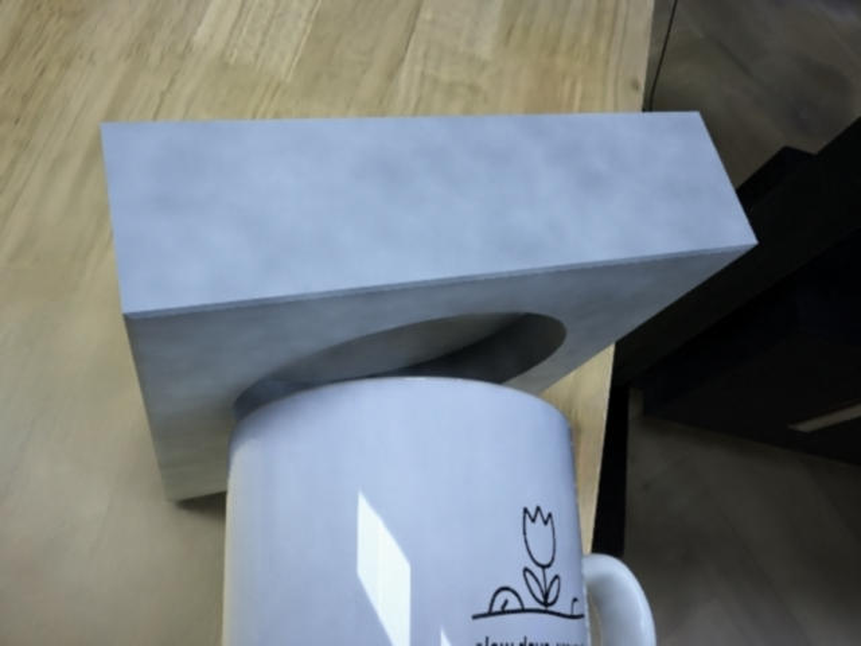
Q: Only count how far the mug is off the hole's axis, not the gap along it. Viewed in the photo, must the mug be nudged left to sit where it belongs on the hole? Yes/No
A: No
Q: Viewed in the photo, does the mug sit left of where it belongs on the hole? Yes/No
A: Yes
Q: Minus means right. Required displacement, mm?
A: -4 mm
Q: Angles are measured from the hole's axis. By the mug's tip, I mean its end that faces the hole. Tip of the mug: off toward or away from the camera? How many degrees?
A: Away, 10°
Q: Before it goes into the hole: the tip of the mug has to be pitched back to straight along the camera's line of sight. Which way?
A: Toward the lens
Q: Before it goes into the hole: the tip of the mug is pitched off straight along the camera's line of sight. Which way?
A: Away from the lens
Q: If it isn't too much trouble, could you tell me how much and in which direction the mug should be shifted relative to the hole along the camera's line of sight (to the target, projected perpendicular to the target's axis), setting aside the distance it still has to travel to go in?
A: 4 mm toward the camera
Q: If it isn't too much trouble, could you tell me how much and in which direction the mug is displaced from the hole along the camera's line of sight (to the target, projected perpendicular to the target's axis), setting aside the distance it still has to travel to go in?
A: 4 mm away from the camera
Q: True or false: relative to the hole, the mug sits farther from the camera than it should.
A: True
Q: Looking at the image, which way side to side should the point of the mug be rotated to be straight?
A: Left
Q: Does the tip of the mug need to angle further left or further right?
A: Further left
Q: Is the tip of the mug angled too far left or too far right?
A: Too far right
